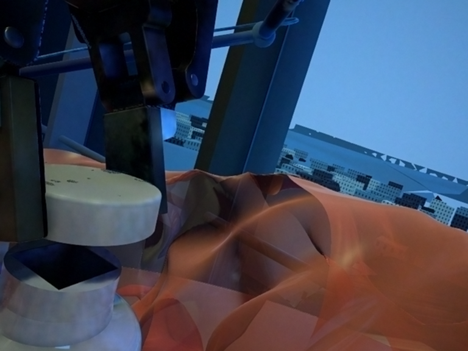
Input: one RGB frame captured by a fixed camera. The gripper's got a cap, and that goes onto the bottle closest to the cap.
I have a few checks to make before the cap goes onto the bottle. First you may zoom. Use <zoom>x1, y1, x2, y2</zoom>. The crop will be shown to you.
<zoom>0, 91, 260, 351</zoom>
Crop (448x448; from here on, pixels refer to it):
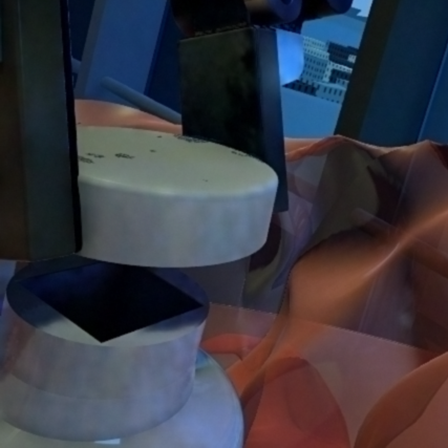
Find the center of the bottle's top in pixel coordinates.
[115, 293]
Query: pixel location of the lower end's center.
[150, 219]
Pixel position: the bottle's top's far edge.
[126, 254]
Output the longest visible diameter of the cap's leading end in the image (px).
254 px
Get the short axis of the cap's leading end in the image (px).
81 px
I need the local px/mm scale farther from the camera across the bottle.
3.0
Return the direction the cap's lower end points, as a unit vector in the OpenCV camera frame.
[-0.23, 0.96, 0.15]
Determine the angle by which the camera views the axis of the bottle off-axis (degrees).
62°
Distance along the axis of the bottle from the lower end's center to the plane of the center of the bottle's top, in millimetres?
13 mm
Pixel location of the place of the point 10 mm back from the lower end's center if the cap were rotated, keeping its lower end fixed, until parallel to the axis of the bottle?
[165, 164]
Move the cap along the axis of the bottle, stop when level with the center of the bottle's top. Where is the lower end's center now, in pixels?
[133, 287]
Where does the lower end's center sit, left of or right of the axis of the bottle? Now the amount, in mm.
Right, 2 mm
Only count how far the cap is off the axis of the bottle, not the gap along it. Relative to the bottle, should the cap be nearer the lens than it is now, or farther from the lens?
Nearer
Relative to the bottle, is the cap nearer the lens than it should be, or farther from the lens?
Farther
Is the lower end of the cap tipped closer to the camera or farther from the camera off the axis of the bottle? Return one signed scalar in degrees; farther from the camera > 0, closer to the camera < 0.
-2
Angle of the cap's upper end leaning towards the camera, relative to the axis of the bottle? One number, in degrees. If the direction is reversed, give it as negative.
-2
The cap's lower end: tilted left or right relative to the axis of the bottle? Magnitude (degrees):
Right, 4°
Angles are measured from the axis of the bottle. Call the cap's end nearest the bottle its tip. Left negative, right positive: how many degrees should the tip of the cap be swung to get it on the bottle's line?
-4°
